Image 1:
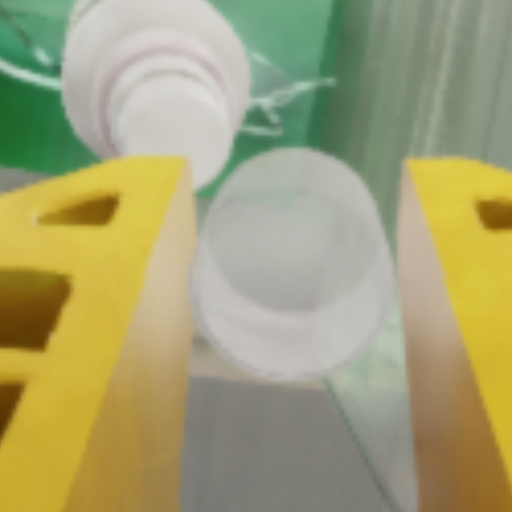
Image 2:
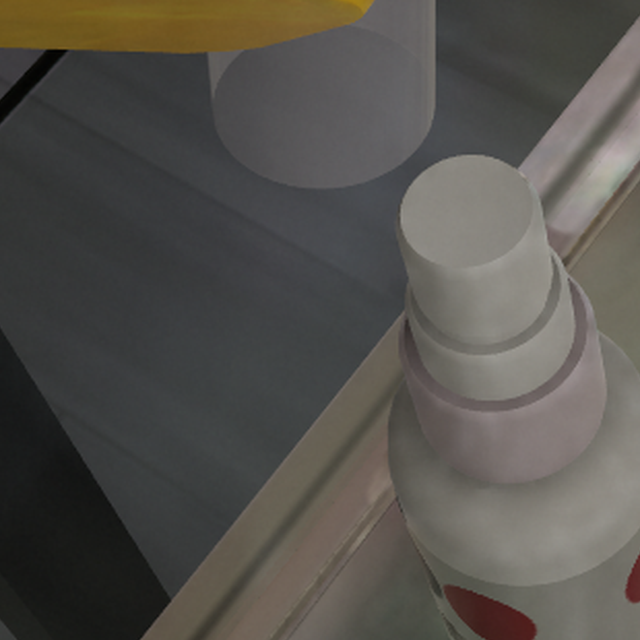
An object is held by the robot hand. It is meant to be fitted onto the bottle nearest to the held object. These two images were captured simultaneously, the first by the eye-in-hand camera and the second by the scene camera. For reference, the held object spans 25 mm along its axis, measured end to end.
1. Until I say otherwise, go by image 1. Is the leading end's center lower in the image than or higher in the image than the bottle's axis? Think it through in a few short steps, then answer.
Leading end at (293, 231), bottle at (176, 143)
Gap along the axis ≈ 25.9 mm
Pushed straight on, it lands at (260, 174)
Its miss has a component of 32.3 px toward the bottom of the picture
Scale that way ≈ 8.39 px/mm
Offset = 32.3 / 8.39 = 3.8 mm
So: lower

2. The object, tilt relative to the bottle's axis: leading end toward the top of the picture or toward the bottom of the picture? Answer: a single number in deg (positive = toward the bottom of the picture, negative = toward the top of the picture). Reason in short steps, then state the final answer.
Leading end at (293, 231)
20 mm back along its center line: (291, 275)
If it were straight, that would be at (331, 294)
The difference has a component of 19.4 px toward the top of the picture
At about 11.65 px/mm, that's 19.4 / 11.65 = 1.7 mm
Its tail end leans asin(1.7 / 20) = 5° that way, so its leading end points toward the bottom of the picture
So: +5

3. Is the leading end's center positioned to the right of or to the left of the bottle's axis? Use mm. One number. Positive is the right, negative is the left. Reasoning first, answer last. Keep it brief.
Leading end at (293, 231), bottle at (176, 143)
Gap along the axis ≈ 25.9 mm
Pushed straight on, it lands at (260, 174)
Its miss has a component of 83.1 px to the right
Scale that way ≈ 8.7 px/mm
Offset = 83.1 / 8.7 = 9.6 mm
So: +9.6
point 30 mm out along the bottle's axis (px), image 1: (195, 205)
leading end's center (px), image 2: (323, 103)
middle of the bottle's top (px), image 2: (466, 209)
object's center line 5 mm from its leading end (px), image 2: (321, 56)
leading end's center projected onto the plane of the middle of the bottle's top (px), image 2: (377, 284)

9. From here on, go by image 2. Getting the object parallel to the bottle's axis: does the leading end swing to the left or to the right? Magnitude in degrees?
9° right
